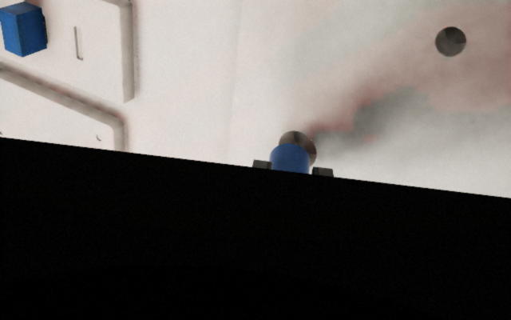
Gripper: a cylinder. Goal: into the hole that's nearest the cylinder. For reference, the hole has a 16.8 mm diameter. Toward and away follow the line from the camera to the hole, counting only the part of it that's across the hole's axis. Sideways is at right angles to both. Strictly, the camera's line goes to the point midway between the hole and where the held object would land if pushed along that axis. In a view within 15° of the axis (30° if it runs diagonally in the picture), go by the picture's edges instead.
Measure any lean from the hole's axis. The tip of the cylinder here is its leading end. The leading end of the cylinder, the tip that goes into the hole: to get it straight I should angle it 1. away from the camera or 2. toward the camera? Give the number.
2
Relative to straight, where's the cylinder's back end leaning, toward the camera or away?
It's leaning toward the camera.
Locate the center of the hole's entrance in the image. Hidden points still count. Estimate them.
(297, 150)
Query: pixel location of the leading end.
(289, 158)
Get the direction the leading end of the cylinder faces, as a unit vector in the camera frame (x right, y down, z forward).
[0.11, -0.64, 0.76]
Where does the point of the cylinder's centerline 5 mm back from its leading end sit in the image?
(288, 166)
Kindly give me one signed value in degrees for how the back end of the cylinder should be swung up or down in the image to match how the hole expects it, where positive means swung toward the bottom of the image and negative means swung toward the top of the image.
-24.2°
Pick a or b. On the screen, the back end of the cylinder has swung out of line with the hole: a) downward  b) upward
a
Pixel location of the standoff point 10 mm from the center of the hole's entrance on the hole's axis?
(285, 161)
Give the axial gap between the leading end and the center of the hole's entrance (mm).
7.0
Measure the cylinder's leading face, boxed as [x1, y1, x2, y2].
[269, 142, 309, 173]
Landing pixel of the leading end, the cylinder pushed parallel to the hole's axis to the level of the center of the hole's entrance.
(297, 151)
